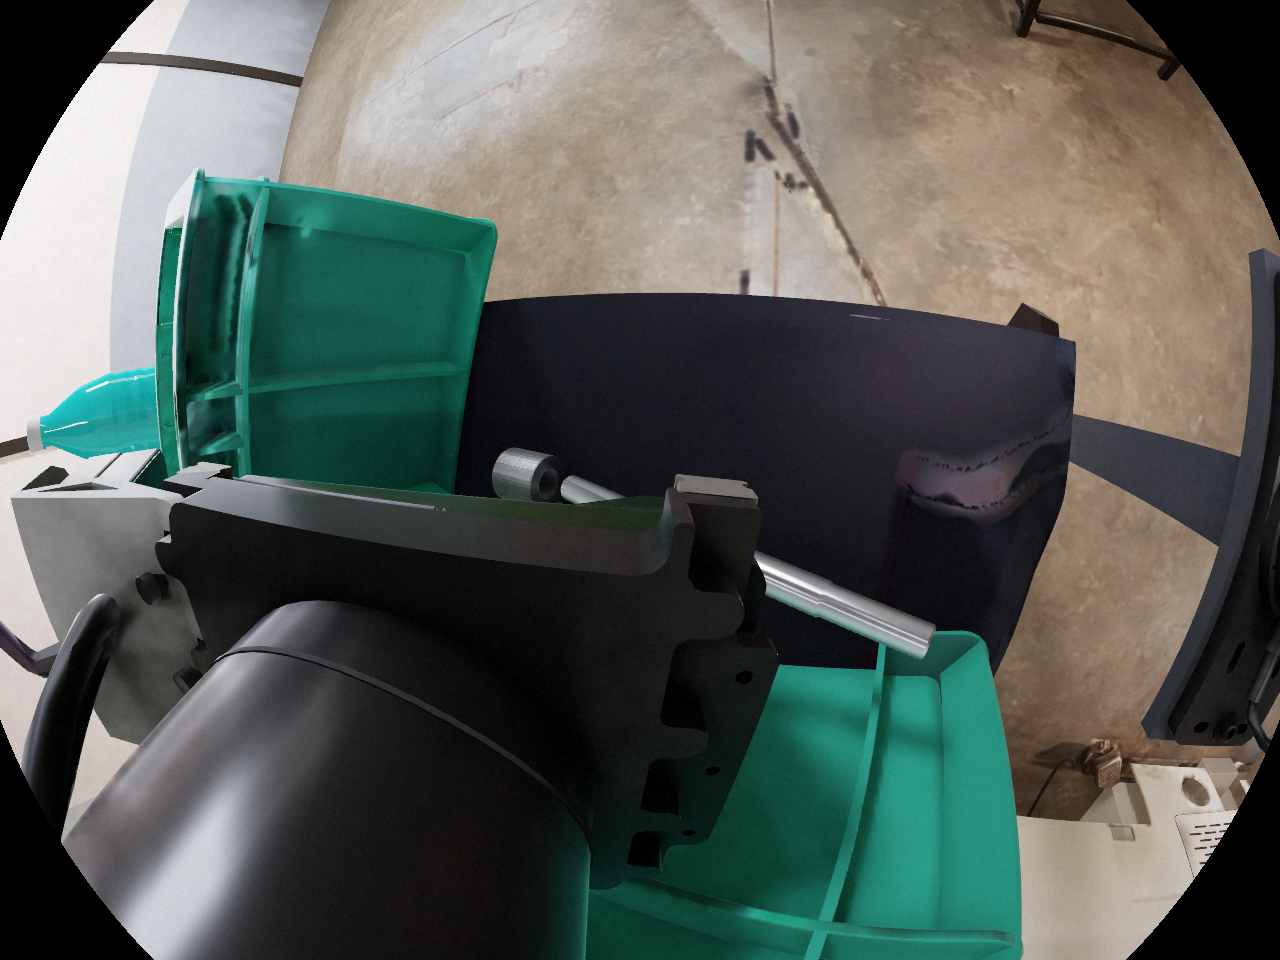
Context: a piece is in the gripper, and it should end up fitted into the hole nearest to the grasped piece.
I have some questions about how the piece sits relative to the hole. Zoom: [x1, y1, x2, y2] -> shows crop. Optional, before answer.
[520, 410, 650, 540]
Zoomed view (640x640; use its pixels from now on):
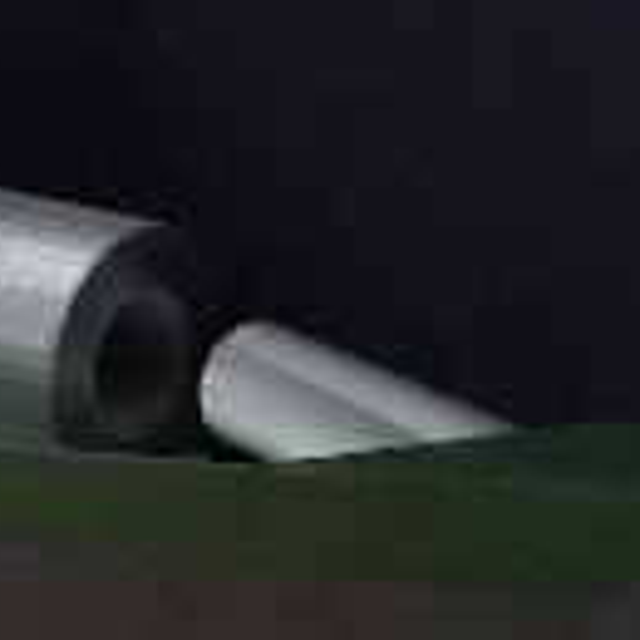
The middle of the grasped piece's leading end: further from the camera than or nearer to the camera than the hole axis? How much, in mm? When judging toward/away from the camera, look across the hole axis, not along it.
4.3 mm further
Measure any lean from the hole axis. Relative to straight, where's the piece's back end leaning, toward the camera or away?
It's leaning toward the camera.
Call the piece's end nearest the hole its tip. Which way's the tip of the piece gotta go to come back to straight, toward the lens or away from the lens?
Toward
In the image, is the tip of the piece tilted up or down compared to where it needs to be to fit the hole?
up
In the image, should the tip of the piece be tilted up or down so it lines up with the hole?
down
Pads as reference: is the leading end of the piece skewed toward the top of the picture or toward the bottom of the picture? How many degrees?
1° down
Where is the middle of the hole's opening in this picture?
x=141, y=362
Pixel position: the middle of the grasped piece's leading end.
x=243, y=379
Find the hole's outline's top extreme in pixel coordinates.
x=160, y=289
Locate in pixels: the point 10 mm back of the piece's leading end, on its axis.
x=325, y=416
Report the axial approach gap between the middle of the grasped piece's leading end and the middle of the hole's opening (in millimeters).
6.8
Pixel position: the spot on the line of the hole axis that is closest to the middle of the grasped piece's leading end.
x=209, y=379
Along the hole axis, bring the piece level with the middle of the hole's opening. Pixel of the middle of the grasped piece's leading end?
x=175, y=361
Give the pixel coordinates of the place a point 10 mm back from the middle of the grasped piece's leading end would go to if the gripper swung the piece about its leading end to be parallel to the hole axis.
x=346, y=405
